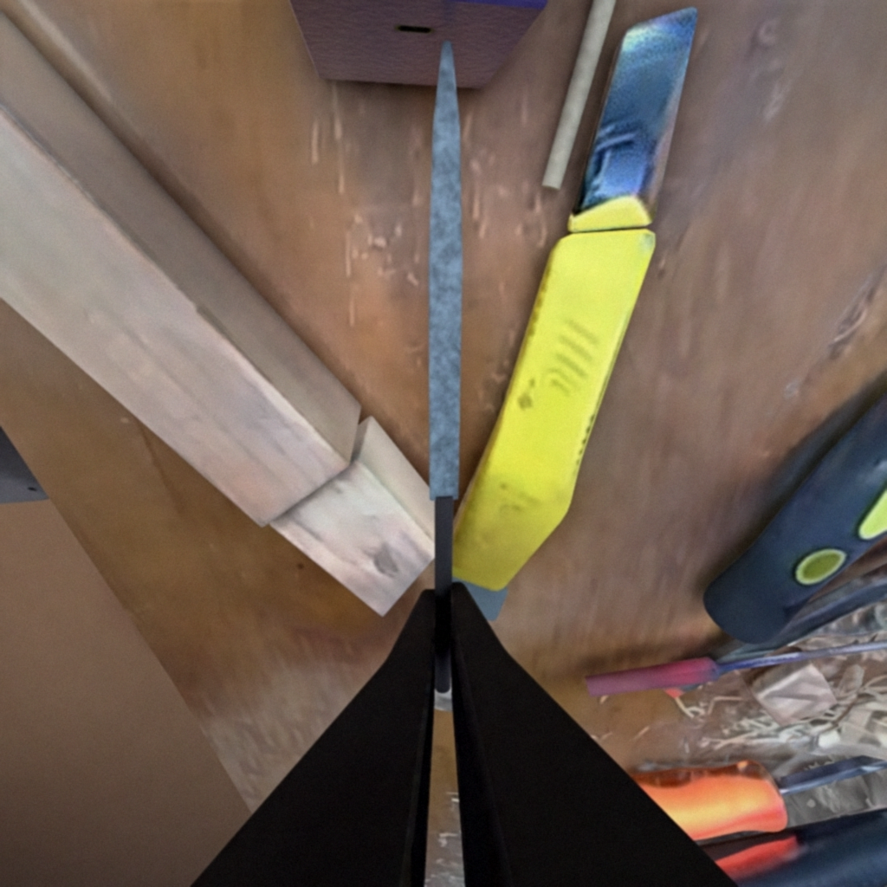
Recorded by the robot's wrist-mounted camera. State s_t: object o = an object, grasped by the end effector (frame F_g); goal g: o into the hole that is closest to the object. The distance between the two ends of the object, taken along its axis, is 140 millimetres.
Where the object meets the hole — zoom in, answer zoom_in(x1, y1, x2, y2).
zoom_in(360, 0, 650, 290)
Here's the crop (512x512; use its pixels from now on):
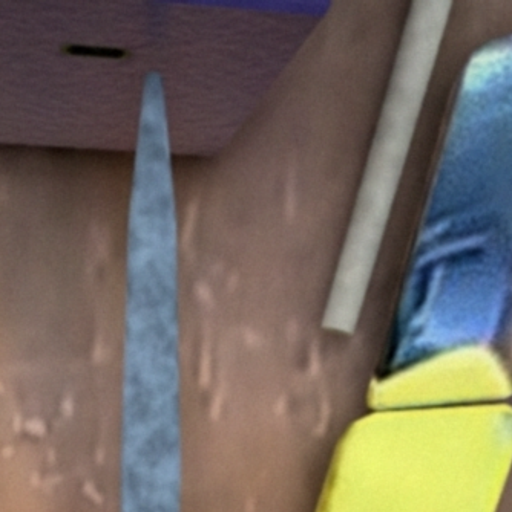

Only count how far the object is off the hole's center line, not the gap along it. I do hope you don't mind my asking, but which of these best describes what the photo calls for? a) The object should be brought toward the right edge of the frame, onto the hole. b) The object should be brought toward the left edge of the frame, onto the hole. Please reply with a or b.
b

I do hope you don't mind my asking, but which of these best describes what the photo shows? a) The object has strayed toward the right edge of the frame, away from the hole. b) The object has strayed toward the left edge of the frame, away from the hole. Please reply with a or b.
a

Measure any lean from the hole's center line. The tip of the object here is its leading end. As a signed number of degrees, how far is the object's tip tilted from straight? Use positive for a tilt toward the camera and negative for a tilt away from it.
-10°

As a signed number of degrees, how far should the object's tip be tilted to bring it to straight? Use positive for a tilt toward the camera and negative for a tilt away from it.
+10°

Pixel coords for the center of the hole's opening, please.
(95,51)

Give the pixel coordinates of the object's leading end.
(153,77)

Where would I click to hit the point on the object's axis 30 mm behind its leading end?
(151,416)

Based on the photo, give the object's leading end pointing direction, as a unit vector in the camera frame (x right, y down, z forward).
[0.00, -0.96, -0.29]

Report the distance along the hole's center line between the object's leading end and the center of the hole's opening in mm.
1.9 mm

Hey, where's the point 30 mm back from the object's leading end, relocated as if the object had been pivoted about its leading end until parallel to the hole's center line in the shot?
(147,419)

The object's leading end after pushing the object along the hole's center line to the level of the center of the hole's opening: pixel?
(153,51)
